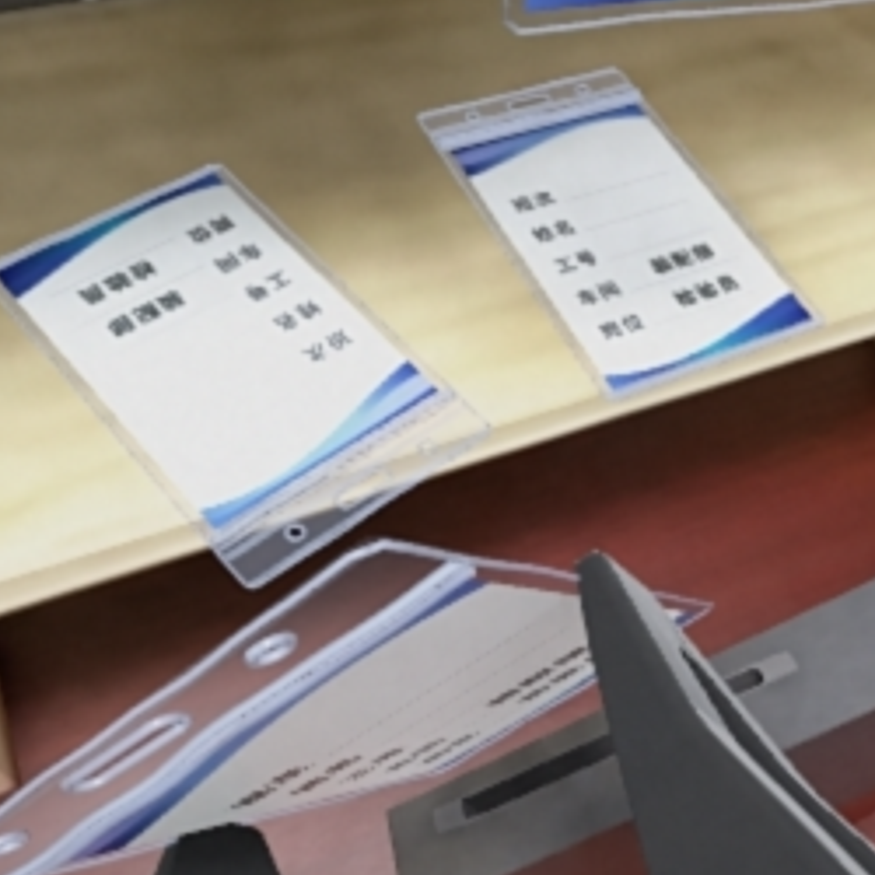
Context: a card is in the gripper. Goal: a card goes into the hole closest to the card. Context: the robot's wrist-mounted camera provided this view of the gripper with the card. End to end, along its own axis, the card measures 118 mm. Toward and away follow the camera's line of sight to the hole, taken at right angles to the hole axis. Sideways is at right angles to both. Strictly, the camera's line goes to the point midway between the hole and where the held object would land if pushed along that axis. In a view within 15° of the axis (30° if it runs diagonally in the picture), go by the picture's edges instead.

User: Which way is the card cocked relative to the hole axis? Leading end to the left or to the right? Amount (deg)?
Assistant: right, 19°
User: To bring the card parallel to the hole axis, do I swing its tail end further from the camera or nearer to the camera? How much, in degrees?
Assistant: further, 24°
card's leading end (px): (569, 694)
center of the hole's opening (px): (608, 745)
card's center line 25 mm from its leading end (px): (519, 701)
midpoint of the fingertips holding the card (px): (394, 710)
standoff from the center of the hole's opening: 26.0 mm
